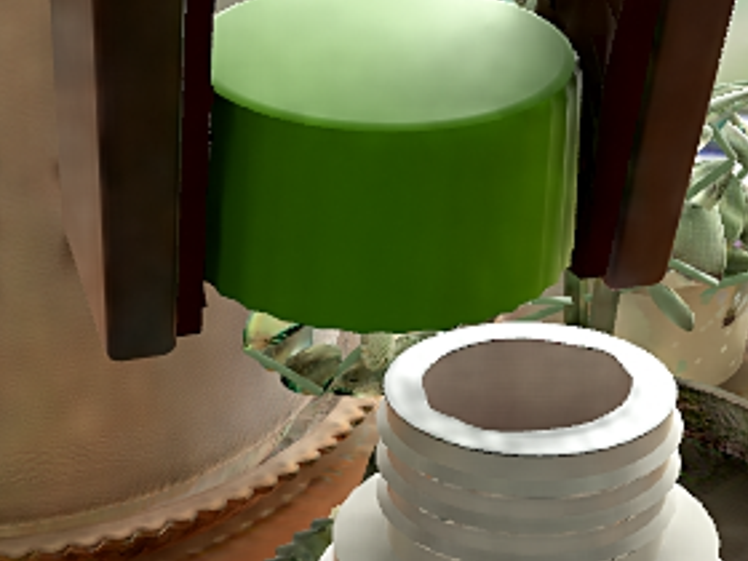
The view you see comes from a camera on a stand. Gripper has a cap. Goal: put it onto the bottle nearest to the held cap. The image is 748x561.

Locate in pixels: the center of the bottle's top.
(529, 384)
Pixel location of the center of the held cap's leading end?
(377, 236)
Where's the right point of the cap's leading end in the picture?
(573, 243)
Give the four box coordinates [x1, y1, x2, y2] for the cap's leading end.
[182, 152, 571, 334]
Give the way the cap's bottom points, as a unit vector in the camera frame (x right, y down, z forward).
[-0.02, 0.86, 0.52]
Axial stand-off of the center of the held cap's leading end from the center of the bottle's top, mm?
15.7 mm
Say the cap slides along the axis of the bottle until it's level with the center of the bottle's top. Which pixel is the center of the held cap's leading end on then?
(378, 408)
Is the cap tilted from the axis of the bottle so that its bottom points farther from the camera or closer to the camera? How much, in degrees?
farther, 5°
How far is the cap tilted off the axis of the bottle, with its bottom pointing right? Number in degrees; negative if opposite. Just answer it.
-2
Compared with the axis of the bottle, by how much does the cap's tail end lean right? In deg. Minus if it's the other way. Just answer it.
+2
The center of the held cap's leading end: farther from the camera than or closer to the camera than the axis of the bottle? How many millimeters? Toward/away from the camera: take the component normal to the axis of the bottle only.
closer, 4.9 mm
